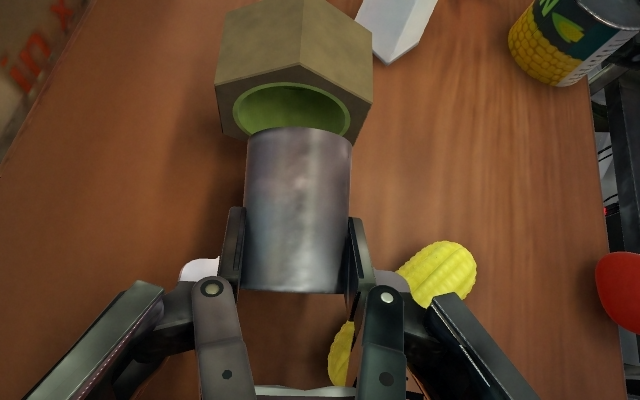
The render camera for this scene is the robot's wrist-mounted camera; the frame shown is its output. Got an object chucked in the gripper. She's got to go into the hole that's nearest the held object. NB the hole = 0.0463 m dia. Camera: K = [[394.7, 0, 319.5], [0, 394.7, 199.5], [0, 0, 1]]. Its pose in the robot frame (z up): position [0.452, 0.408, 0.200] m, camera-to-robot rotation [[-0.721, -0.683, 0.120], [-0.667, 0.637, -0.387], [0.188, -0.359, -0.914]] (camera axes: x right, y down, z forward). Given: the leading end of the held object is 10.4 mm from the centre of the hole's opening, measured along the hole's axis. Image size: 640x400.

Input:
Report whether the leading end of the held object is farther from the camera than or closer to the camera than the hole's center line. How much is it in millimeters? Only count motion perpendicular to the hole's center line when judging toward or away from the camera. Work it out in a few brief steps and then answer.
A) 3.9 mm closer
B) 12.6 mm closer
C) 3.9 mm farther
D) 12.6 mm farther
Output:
Leading end at [300, 146], hole at [291, 120]
Gap along the axis ≈ 10.4 mm
Pushed straight in, it lands at [301, 125]
Its miss has a component of 4.9 px farther from the camera
Scale that way ≈ 1.26 px/mm
Offset = 4.9 / 1.26 = 3.9 mm
Final answer: C
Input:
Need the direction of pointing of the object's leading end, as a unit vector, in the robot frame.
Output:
[0.65, -0.74, 0.17]
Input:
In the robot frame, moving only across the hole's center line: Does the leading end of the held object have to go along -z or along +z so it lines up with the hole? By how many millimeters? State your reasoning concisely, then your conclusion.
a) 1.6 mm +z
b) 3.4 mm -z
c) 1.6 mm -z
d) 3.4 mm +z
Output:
Move right ≈ -4.5 mm, along [-0.76, -0.65, 0.10]
Move farther from the camera ≈ -3.9 mm, along [-0.07, -0.06, -1.00]
z: -4.5 × 0.1 + -3.9 × -1.0 = 3.4 mm
Final answer: d
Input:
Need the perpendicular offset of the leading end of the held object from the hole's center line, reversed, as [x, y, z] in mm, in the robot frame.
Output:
[3.7, 3.2, 3.4]
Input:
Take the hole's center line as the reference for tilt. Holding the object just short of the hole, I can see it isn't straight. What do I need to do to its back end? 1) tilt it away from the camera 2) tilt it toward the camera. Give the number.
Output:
2
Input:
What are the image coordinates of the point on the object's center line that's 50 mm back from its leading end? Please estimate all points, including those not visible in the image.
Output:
[292, 263]
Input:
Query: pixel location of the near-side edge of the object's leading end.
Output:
[302, 126]
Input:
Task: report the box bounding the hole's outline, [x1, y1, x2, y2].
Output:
[237, 85, 345, 146]
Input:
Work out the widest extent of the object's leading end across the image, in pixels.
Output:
105 px
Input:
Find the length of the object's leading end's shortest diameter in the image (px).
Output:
35 px
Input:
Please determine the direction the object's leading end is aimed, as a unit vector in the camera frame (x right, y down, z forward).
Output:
[0.05, -0.98, 0.21]
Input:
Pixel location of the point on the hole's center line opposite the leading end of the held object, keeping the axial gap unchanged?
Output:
[290, 141]
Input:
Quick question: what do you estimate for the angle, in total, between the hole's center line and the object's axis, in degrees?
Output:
10 degrees
